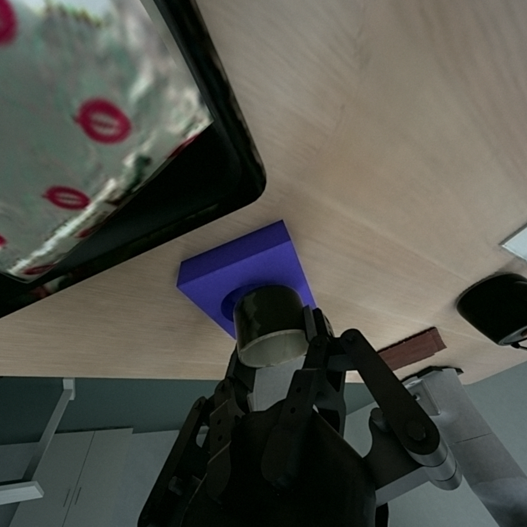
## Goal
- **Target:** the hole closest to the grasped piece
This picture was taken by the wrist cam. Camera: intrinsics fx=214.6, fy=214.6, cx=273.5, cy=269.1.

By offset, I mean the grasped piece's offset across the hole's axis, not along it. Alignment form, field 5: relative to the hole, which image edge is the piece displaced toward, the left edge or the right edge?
Right edge
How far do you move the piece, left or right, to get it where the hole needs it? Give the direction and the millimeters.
11.3 mm left
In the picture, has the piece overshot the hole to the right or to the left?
It has overshot to the right.
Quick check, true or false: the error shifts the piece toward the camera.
True
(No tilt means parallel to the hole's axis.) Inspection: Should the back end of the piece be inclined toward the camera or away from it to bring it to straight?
The back end should be inclined 3.2° toward the camera.
